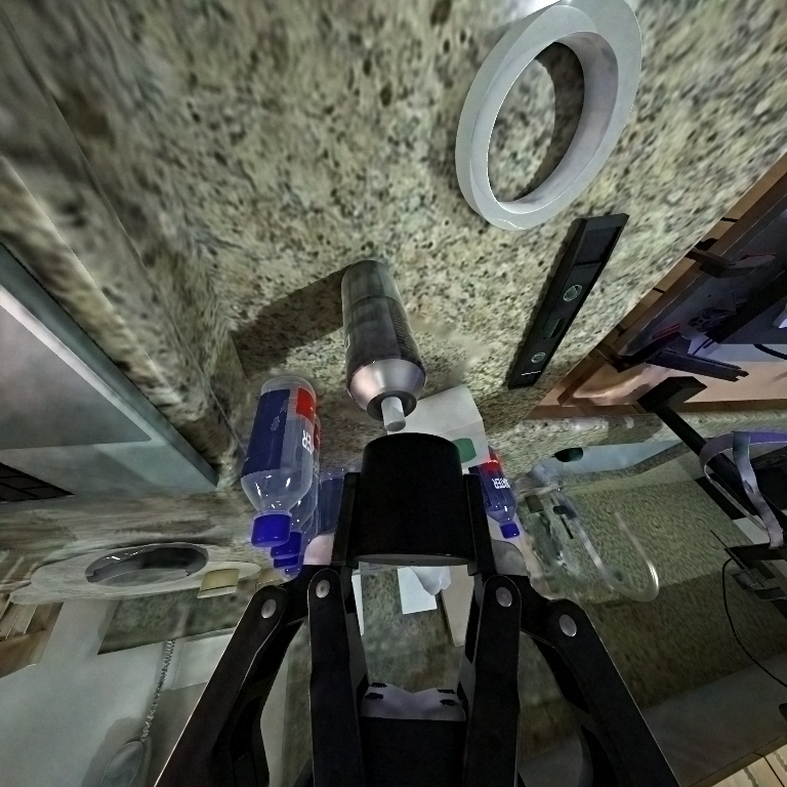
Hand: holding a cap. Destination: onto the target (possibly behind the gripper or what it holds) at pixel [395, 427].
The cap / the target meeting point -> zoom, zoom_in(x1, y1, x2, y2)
zoom_in(340, 390, 510, 560)
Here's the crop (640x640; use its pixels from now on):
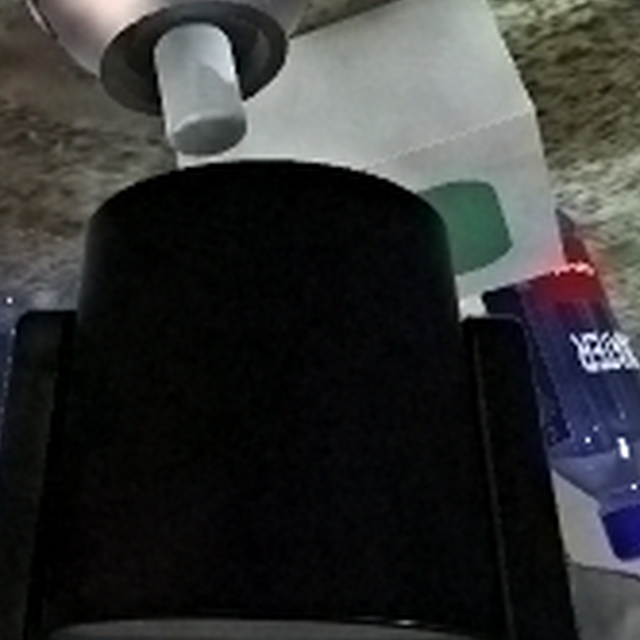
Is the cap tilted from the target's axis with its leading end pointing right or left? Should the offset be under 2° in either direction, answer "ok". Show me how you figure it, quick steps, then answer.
Leading end at (264, 248)
30 mm back along its center line: (268, 479)
If it were straight, that would be at (314, 475)
The difference has a component of 45.4 px left
At about 8.16 px/mm, that's 45.4 / 8.16 = 5.6 mm
Its back end leans asin(5.6 / 30) = 11° that way, so its leading end points right
Answer: right
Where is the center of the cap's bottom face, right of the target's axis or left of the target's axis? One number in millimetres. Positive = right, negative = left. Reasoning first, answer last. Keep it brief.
Leading end at (264, 248), target at (209, 139)
Gap along the axis ≈ 15.6 mm
Pushed straight on, it lands at (244, 154)
Its miss has a component of 31.4 px right
Scale that way ≈ 6.65 px/mm
Offset = 31.4 / 6.65 = 4.7 mm
Answer: 4.7
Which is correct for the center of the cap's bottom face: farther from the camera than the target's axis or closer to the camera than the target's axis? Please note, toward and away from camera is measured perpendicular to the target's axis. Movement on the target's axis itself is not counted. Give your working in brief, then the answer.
Leading end at (264, 248), target at (209, 139)
Gap along the axis ≈ 15.6 mm
Pushed straight on, it lands at (244, 154)
Its miss has a component of 22.2 px farther from the camera
Scale that way ≈ 3.45 px/mm
Offset = 22.2 / 3.45 = 6.4 mm
Answer: farther
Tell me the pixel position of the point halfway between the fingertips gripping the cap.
(266, 314)
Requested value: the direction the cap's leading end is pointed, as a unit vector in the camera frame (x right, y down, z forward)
[0.03, -0.78, 0.62]
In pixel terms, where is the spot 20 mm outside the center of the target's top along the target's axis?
(233, 265)
